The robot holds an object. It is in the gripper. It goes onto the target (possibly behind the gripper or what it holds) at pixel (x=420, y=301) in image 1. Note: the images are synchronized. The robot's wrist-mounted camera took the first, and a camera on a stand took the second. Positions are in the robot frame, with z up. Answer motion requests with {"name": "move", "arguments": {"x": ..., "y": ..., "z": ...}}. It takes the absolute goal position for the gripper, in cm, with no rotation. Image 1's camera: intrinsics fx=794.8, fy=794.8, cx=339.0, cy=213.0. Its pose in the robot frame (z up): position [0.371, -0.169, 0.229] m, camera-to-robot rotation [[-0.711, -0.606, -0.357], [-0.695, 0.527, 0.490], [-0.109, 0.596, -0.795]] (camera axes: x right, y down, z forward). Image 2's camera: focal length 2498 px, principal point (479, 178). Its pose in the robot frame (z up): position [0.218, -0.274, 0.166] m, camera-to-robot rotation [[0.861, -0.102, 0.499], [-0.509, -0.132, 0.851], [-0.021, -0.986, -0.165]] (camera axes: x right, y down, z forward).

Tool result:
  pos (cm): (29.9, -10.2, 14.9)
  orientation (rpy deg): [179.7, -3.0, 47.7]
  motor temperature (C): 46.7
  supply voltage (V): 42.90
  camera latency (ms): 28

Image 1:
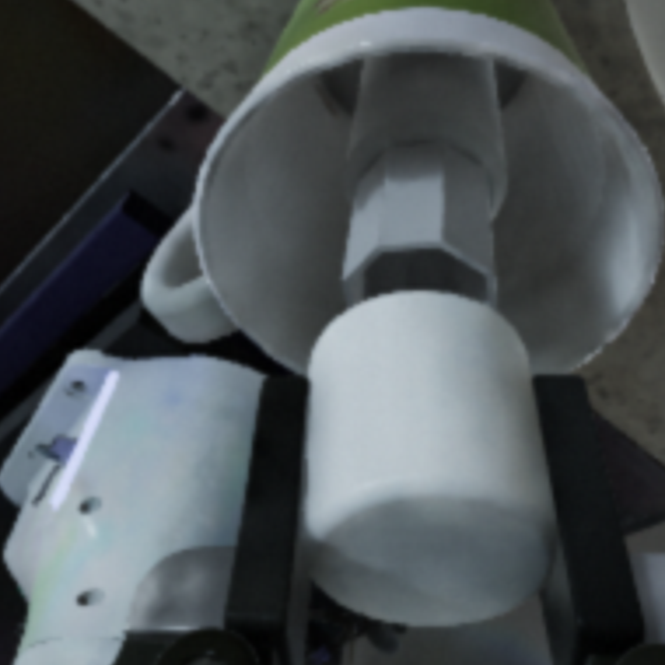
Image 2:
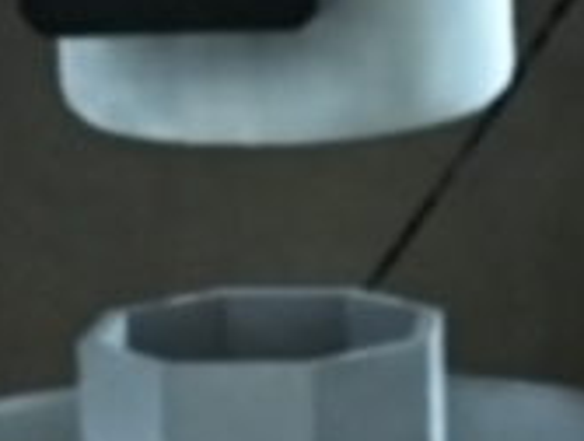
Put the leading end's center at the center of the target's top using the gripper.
{"name": "move", "arguments": {"x": 29.7, "y": -10.0, "z": 13.1}}
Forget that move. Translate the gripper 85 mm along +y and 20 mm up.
{"name": "move", "arguments": {"x": 29.9, "y": -1.7, "z": 16.9}}
